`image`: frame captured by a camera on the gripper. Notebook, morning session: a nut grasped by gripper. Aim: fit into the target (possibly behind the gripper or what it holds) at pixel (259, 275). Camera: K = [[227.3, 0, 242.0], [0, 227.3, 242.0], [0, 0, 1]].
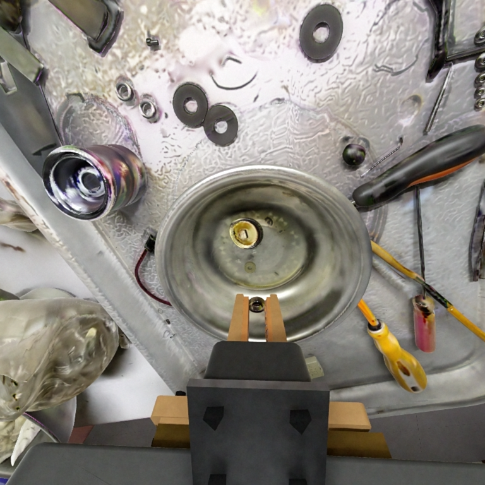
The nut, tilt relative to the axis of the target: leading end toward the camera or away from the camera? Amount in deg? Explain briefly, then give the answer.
Leading end at (256, 301)
10 mm back along its center line: (256, 315)
If it were straight, that would be at (256, 313)
The difference has a component of 2.0 px away from the camera
At about 1.37 px/mm, that's 2.0 / 1.37 = 1.5 mm
Its tail end leans asin(1.5 / 10) = 9° that way, so its leading end points toward the camera
Final answer: toward, 9°
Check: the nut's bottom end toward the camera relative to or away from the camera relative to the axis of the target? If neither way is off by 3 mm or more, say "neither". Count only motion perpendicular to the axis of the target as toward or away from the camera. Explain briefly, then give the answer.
Leading end at (256, 301), target at (259, 275)
Gap along the axis ≈ 19.9 mm
Pushed straight in, it lands at (257, 282)
Its miss has a component of 6.5 px away from the camera
Scale that way ≈ 1.24 px/mm
Offset = 6.5 / 1.24 = 5.2 mm
Final answer: away
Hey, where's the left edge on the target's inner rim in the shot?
(163, 272)
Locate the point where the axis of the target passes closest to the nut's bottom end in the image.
(259, 294)
